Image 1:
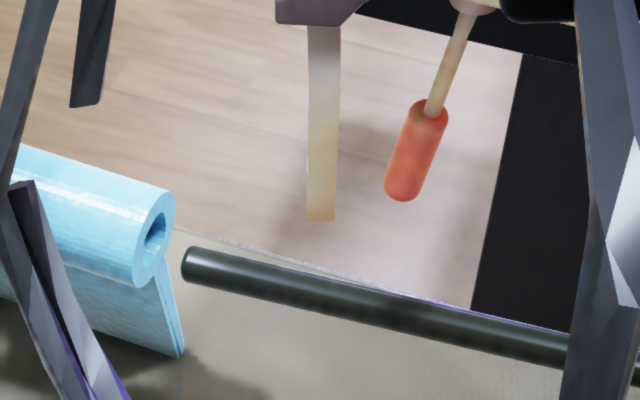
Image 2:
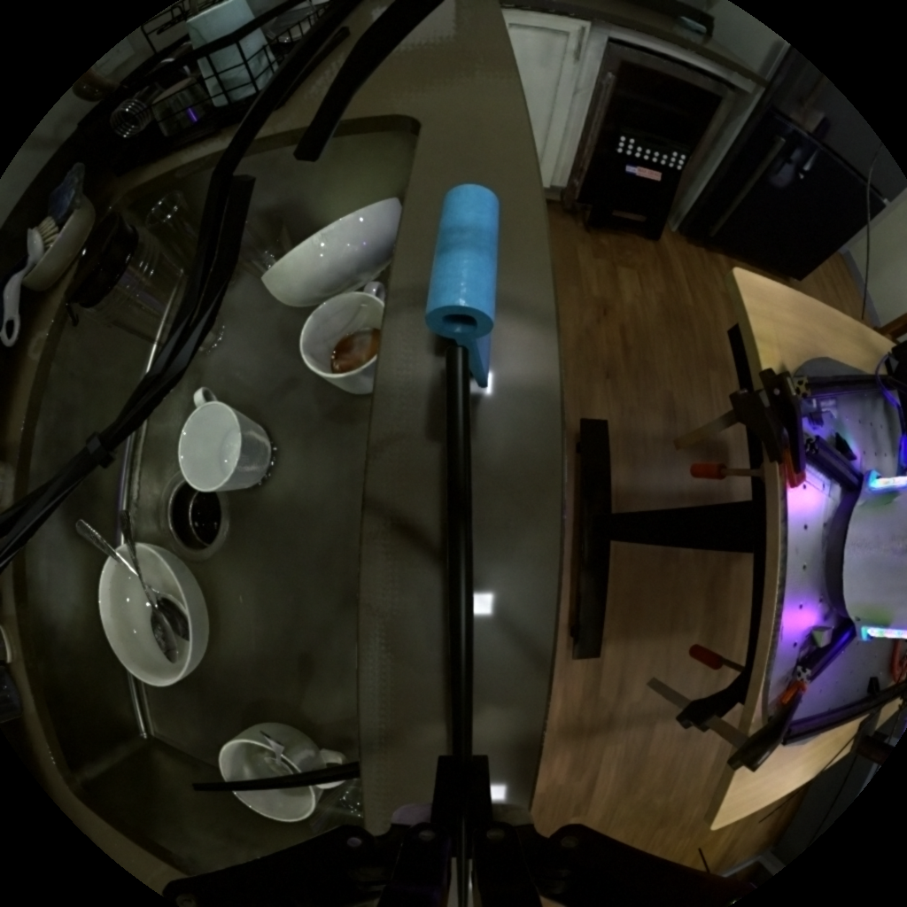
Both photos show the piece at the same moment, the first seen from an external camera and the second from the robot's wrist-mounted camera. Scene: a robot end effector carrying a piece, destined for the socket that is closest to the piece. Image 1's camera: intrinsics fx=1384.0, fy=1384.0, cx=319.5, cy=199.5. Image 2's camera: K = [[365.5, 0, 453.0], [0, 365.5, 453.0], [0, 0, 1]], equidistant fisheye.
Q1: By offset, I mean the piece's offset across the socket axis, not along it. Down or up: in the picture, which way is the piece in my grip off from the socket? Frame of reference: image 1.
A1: down
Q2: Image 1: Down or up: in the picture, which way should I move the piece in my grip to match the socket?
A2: up
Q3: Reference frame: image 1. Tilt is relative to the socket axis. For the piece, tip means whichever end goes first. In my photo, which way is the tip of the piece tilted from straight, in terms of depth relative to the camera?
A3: Toward the camera
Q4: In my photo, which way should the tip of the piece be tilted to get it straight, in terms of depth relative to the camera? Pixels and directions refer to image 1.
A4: Away from the camera
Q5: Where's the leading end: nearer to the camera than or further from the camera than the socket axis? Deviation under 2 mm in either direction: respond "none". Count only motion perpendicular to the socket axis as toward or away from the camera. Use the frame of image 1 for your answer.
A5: further
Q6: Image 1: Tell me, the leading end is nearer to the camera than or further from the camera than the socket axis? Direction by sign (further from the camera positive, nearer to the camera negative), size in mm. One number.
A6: 3.6
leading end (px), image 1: x=183, y=262
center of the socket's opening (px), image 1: x=154, y=239
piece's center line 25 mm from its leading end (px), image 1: x=290, y=287
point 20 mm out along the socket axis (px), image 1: x=236, y=266
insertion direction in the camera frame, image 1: [-0.93, -0.29, 0.20]
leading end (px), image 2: x=457, y=348
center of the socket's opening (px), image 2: x=459, y=323
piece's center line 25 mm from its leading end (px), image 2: x=458, y=420
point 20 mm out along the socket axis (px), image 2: x=453, y=378
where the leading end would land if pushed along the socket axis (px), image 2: x=459, y=330
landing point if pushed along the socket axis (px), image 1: x=154, y=252
